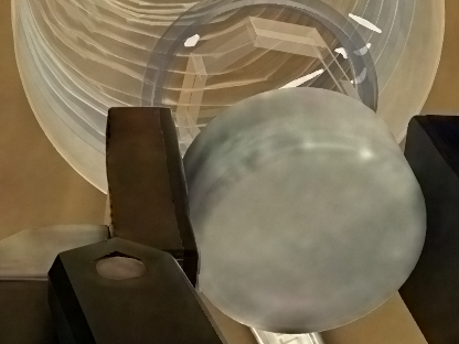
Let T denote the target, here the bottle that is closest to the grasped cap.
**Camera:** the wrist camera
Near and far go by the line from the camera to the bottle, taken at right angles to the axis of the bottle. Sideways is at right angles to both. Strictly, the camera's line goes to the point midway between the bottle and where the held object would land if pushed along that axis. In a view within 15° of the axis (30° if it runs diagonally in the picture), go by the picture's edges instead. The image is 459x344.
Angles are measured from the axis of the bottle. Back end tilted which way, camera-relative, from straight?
Away from the camera.

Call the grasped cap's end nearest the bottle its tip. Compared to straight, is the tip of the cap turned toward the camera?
Yes

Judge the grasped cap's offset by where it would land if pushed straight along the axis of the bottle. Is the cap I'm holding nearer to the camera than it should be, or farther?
It's farther than it should be.

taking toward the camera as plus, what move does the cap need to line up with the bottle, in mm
+4.7 mm
